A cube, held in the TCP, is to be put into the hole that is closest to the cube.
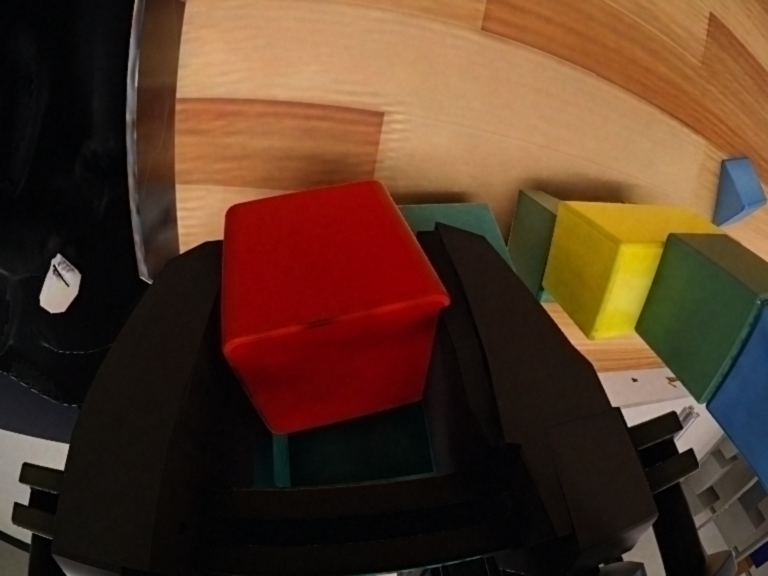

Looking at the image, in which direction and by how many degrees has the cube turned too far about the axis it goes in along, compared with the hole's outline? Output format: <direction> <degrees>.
counterclockwise 9
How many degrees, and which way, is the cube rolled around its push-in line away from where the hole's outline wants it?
9° counterclockwise.
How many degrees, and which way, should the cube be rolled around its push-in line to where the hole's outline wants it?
9° clockwise.
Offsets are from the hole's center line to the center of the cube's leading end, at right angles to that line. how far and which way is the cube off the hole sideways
3 mm left
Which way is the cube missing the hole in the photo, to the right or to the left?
It's missing it to the left.
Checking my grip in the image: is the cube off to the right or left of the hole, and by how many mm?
Left, 3 mm
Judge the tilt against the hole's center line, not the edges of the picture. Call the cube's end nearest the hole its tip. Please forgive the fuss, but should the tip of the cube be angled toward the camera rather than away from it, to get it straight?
No
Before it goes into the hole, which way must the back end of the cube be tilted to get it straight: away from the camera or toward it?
The back end must be tilted 12° toward the camera.
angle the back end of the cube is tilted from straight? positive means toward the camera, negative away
-12°
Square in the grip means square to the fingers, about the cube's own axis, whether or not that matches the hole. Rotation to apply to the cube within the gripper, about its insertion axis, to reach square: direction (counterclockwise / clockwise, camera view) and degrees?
clockwise, 10°
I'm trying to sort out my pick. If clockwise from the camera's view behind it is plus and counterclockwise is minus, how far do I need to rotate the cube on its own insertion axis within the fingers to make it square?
10°
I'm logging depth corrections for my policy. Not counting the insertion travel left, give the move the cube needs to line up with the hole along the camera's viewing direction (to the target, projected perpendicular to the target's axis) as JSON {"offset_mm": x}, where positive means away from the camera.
{"offset_mm": -8}
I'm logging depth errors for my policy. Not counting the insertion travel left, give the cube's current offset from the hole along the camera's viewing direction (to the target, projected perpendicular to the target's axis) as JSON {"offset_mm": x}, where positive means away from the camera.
{"offset_mm": 8}
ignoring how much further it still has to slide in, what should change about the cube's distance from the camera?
make it closer
